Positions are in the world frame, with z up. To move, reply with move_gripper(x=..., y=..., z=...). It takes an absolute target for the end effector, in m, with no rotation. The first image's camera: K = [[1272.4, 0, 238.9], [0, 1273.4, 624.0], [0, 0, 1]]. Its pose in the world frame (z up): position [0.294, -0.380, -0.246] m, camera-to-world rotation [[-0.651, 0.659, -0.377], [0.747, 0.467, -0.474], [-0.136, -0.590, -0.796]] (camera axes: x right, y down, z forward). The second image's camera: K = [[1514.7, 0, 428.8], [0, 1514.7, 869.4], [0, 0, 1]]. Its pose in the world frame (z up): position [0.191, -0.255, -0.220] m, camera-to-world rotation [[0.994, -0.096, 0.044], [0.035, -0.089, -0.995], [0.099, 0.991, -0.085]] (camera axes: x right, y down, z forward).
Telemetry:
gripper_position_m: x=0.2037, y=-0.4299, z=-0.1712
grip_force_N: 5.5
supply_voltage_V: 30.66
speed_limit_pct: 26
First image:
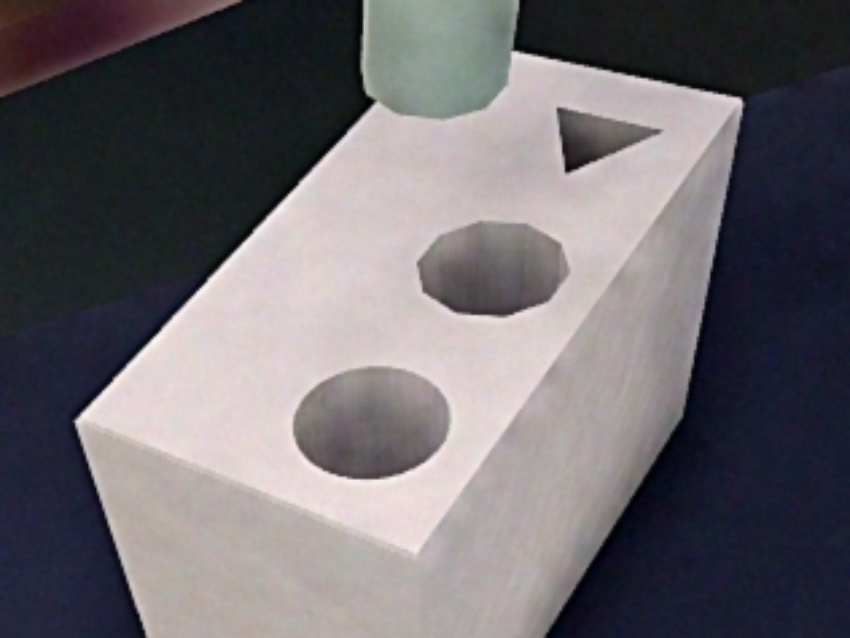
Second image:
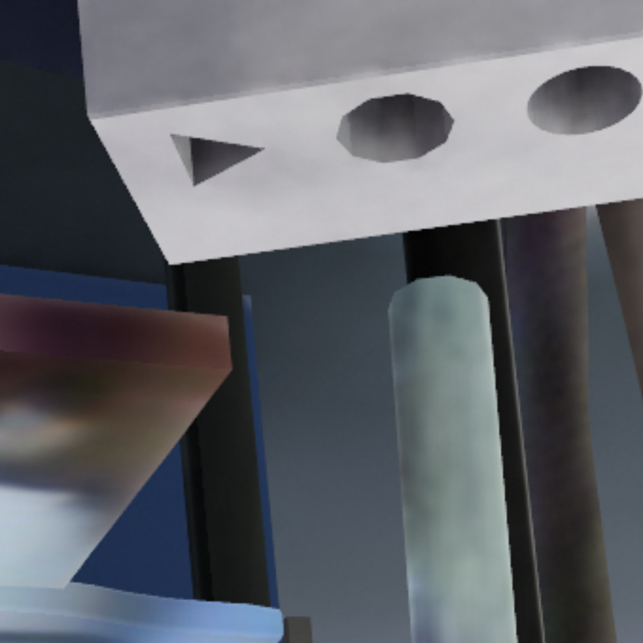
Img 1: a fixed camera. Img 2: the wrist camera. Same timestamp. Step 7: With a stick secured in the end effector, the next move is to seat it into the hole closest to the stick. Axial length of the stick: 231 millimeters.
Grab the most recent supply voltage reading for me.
30.66 V
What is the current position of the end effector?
x=0.2037, y=-0.4299, z=-0.1712
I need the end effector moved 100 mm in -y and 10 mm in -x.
move_gripper(x=0.1937, y=-0.5299, z=-0.1712)
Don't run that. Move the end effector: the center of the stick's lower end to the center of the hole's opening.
move_gripper(x=0.2002, y=-0.4256, z=-0.1926)
